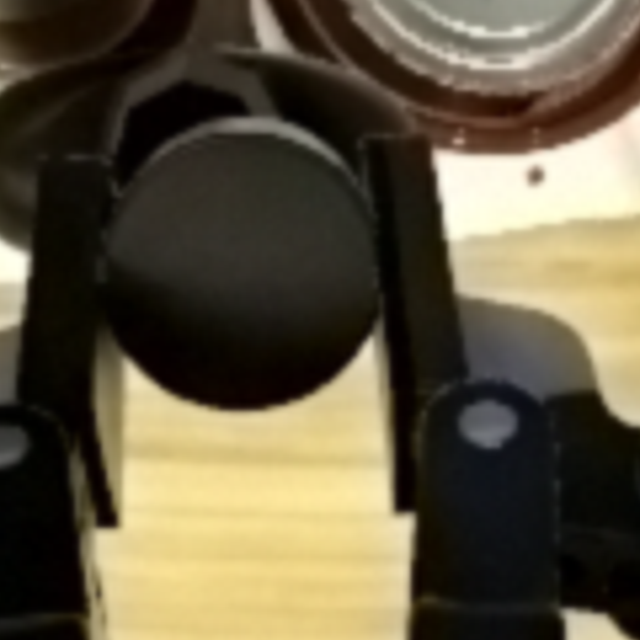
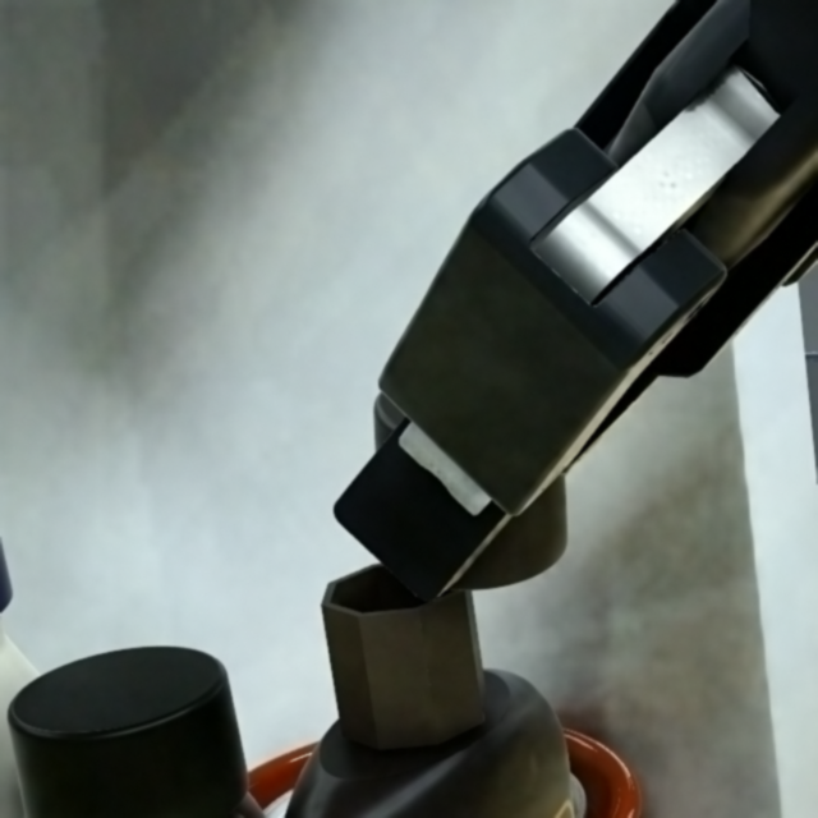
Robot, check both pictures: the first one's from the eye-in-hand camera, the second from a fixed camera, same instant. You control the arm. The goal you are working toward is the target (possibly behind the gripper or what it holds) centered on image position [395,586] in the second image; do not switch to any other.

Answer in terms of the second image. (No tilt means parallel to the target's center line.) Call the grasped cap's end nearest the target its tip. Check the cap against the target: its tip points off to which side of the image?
Left

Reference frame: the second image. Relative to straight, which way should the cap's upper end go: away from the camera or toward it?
Its upper end should go away from the camera.

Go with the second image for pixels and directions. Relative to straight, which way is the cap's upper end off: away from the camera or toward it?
Its upper end is off toward the camera.

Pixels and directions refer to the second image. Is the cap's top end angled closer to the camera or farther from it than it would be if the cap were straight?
It's angled closer to the camera.

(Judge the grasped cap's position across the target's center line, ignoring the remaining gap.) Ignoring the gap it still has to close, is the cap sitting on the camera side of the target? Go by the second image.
Yes

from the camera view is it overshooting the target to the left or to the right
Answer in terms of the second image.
to the right

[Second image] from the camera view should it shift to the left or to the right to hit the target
to the left
